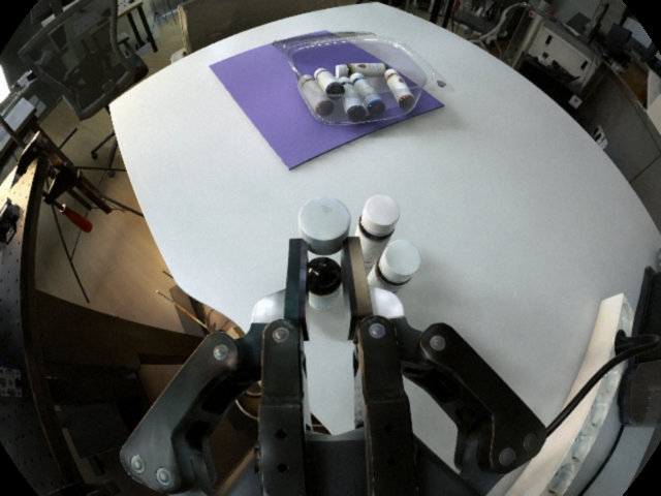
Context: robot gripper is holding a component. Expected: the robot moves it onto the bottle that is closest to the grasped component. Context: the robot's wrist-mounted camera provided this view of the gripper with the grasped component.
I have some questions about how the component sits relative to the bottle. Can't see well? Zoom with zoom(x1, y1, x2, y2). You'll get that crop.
zoom(260, 190, 370, 300)
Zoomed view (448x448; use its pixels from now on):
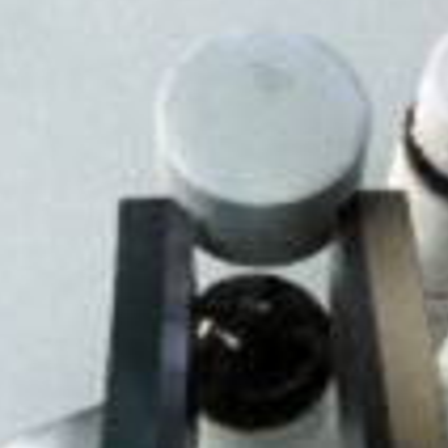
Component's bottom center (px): (261, 178)
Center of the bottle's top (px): (255, 330)
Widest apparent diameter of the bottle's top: 121 px
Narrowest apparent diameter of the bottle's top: 115 px
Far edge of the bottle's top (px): (255, 273)
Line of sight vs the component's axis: 29°
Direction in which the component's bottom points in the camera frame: [-0.03, 0.44, 0.90]
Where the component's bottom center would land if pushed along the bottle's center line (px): (260, 280)
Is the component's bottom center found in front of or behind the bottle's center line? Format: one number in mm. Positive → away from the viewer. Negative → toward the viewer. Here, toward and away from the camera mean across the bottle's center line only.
7.1
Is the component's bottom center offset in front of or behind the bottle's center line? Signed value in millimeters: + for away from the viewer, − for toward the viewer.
7.1
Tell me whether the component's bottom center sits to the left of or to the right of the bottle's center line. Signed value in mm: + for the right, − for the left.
0.6
